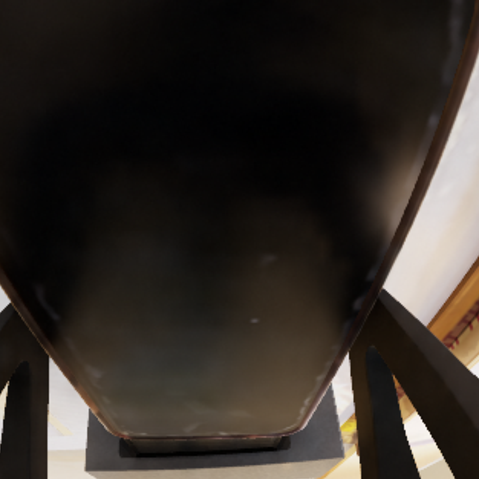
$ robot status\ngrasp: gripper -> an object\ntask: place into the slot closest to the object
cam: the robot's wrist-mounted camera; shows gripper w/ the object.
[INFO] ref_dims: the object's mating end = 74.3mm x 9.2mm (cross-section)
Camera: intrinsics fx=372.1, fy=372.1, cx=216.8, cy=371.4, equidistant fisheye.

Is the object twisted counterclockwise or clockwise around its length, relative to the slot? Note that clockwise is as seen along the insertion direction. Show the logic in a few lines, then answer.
Across its leading end, its midline runs from (130, 431) to (284, 427)
Matched to the slot, that would run from (130, 433) to (284, 425)
So it's rolled about 2° clockwise
Answer: clockwise
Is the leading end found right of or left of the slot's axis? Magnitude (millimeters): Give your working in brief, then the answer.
Leading end at (207, 430), slot at (204, 443)
Gap along the axis ≈ 17.7 mm
Pushed straight in, it lands at (208, 442)
Its miss has a component of 4.4 px right
Scale that way ≈ 2.29 px/mm
Offset = 4.4 / 2.29 = 1.9 mm
Answer: right, 1.9 mm
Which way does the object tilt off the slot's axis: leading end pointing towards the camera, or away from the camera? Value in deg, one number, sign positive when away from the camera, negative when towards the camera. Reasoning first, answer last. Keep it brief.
If it were straight, the object would be seen about 18° from end-on
It's seen about 19° from end-on
Its back end leans 19 - 18 = 1° away from the camera, so its leading end points towards the camera
Answer: -1
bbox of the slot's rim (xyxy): [119, 427, 290, 457]
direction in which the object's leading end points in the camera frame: [0.01, 0.47, 0.88]
